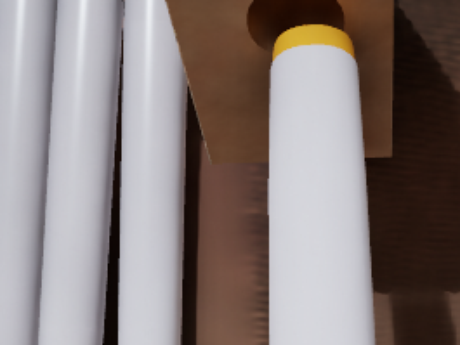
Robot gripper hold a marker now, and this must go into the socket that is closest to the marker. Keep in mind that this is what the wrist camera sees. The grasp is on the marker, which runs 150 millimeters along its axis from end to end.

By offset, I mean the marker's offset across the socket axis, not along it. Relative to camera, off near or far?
Far

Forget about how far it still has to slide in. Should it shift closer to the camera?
Yes

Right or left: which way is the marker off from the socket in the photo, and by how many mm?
Right, 3 mm

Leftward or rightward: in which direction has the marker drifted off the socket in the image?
Rightward
